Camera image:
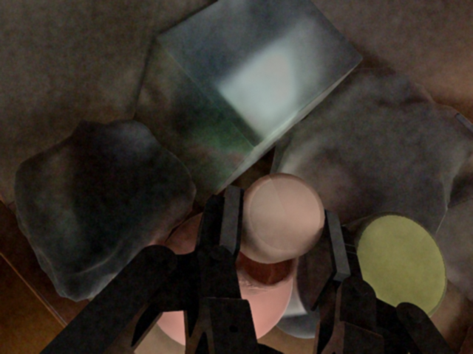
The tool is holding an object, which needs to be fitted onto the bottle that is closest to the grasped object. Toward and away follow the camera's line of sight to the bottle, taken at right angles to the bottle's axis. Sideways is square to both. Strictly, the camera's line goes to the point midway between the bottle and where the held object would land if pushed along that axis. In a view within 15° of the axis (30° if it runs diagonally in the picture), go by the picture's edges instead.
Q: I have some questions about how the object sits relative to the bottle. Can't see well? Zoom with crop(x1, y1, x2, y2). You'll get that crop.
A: crop(170, 150, 350, 330)
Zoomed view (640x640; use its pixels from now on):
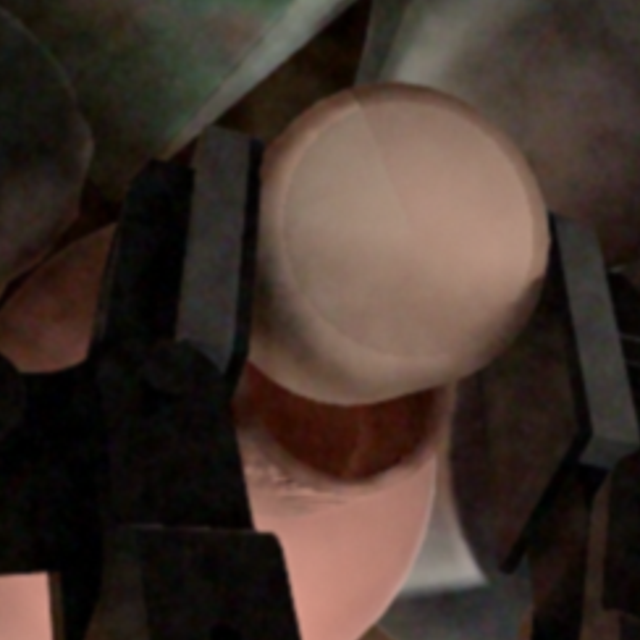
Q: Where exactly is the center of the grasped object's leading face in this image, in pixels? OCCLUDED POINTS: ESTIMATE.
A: (346,265)
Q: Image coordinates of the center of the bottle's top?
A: (345,371)
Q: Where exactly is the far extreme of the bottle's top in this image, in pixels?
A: (437,315)
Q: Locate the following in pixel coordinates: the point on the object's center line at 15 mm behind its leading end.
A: (378,246)
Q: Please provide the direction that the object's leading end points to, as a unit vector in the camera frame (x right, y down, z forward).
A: [-0.18, 0.24, 0.95]
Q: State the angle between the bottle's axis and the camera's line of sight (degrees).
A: 25
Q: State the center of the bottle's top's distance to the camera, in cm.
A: 21.3 cm
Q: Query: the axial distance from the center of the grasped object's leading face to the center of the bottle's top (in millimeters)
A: 5.6
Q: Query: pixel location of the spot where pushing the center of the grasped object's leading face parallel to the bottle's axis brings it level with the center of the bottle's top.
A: (329,276)
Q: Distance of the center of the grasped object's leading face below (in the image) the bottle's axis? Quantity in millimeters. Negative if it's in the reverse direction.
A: -11.1
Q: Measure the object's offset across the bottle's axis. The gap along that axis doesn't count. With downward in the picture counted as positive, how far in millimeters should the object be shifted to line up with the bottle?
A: +11.1 mm
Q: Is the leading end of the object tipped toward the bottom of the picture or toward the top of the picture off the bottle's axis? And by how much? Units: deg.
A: 1 degree up
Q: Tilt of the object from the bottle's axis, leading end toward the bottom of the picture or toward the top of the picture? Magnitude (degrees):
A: 1 degree up
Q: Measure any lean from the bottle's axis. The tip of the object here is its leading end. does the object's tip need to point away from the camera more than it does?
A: no
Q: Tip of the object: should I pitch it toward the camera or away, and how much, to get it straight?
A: Toward, 10°
